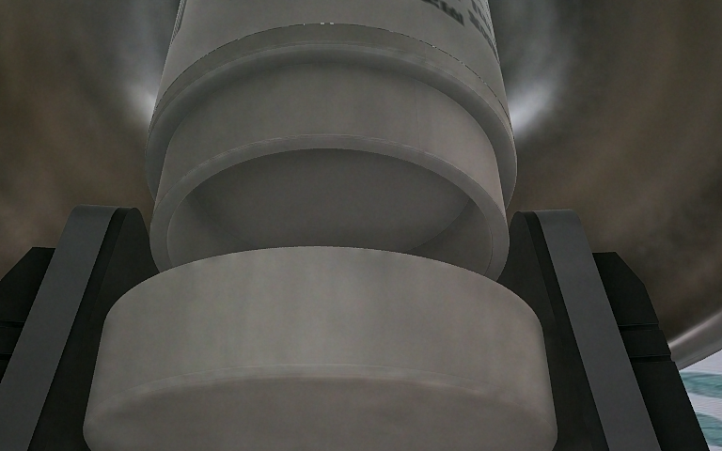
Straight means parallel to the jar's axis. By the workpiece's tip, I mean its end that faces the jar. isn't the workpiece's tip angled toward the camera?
yes

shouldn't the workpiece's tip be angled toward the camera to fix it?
no

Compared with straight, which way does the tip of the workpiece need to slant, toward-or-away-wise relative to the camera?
Away from the camera

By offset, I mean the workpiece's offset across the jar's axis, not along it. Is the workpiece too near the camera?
No

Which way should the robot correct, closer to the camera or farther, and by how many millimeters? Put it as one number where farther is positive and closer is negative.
-6.1 mm

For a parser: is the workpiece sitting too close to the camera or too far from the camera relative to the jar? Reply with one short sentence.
It is too far from the camera.
